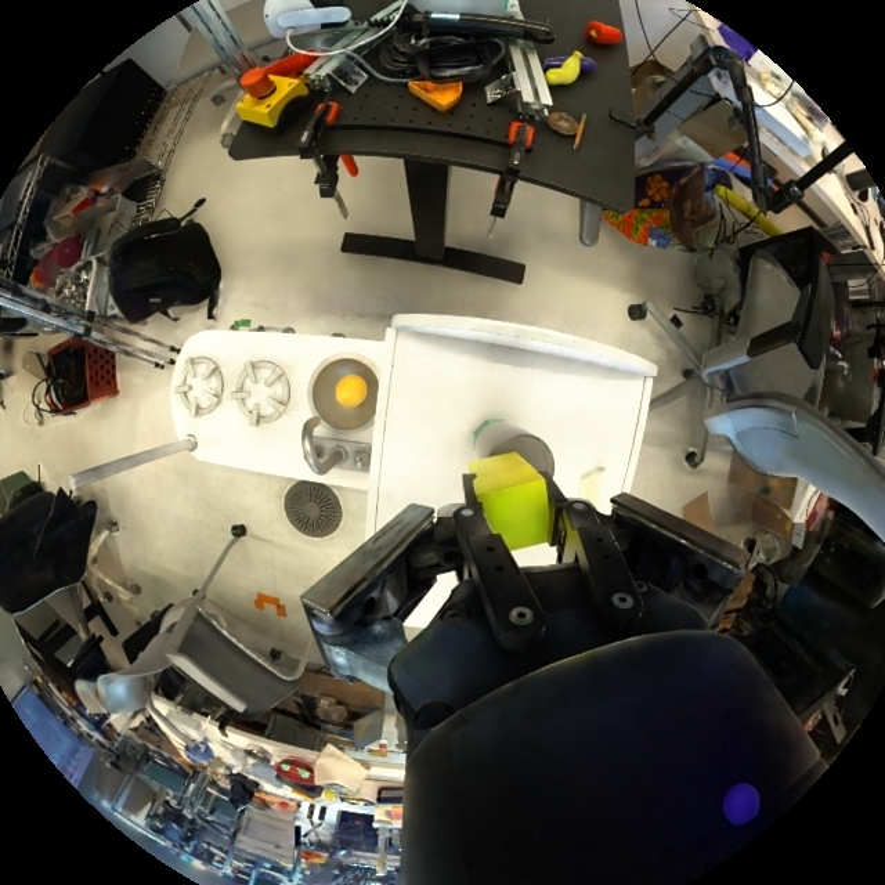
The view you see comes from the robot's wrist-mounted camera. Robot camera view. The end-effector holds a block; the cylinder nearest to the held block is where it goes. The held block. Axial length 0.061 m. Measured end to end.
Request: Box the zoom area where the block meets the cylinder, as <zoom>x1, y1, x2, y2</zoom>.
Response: <zoom>370, 360, 600, 590</zoom>
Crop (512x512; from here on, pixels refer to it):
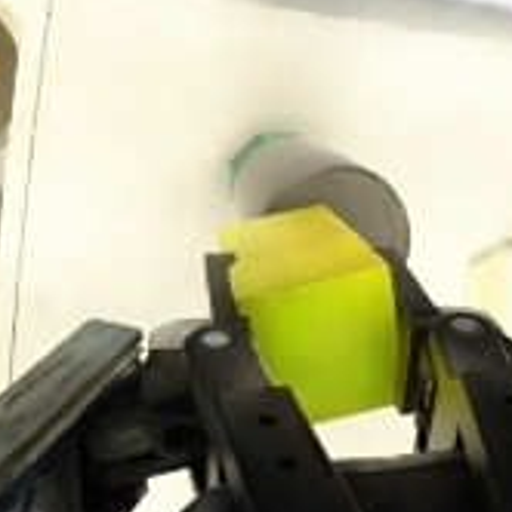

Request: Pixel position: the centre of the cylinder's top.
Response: (336, 246)

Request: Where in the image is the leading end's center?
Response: (279, 268)

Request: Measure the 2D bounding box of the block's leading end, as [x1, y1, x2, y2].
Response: [213, 203, 342, 332]

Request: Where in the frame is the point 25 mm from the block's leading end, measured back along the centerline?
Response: (295, 297)

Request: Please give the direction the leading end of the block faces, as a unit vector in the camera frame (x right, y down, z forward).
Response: [0.00, -0.16, 0.99]

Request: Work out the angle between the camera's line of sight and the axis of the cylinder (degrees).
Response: 21

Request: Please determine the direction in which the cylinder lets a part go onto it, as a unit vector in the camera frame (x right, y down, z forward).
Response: [-0.02, -0.20, 0.98]

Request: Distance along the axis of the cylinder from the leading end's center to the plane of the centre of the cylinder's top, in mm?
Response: 4 mm

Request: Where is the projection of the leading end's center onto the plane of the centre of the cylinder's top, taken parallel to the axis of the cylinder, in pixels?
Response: (277, 264)

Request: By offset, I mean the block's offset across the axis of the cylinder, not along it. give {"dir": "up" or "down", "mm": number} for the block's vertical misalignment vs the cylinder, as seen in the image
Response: {"dir": "down", "mm": 5}

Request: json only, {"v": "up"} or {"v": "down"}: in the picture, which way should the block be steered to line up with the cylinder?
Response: {"v": "up"}

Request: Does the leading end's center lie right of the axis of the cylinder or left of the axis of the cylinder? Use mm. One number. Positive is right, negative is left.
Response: -16

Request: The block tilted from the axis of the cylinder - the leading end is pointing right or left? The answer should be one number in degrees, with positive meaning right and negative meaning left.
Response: 1

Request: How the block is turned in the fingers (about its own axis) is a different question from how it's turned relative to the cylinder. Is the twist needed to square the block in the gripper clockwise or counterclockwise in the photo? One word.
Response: clockwise

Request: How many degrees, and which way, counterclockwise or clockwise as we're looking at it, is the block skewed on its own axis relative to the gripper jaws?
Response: 11 degrees counterclockwise

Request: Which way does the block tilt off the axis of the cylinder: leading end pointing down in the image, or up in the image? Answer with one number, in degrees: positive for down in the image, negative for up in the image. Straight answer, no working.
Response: 2

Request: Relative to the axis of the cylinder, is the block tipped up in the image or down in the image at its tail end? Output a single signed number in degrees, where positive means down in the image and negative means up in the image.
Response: -2
